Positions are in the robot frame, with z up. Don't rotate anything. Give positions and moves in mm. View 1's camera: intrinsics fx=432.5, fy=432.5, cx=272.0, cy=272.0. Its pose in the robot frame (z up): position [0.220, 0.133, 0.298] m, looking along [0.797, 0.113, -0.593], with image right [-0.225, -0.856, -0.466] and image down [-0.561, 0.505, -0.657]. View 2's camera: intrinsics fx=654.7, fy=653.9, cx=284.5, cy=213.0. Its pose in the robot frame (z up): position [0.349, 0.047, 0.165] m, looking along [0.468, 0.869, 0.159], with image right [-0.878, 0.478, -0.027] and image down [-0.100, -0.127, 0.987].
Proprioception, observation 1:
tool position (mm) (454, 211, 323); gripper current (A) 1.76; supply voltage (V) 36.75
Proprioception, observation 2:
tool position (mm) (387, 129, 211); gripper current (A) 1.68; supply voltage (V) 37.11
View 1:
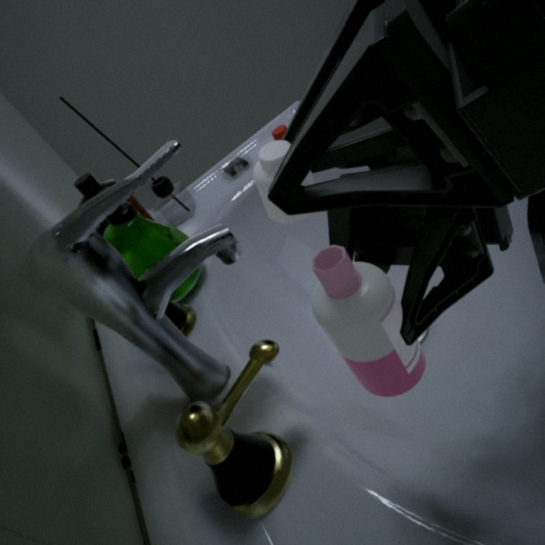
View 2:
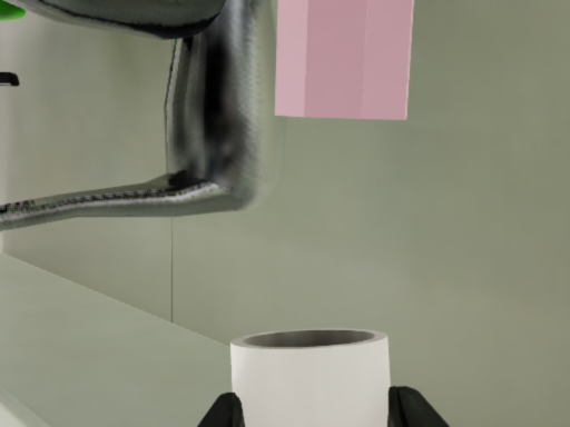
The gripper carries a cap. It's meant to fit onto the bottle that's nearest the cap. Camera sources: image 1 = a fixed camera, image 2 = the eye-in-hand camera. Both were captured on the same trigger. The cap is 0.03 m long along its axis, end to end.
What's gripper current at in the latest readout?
1.68 A
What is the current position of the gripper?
(387, 129, 211)
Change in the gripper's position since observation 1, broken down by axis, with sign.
(-67, -82, -112)
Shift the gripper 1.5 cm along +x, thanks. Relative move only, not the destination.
(15, 0, 0)
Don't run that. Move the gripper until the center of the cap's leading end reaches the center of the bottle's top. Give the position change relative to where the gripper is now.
(-5, -2, -33)
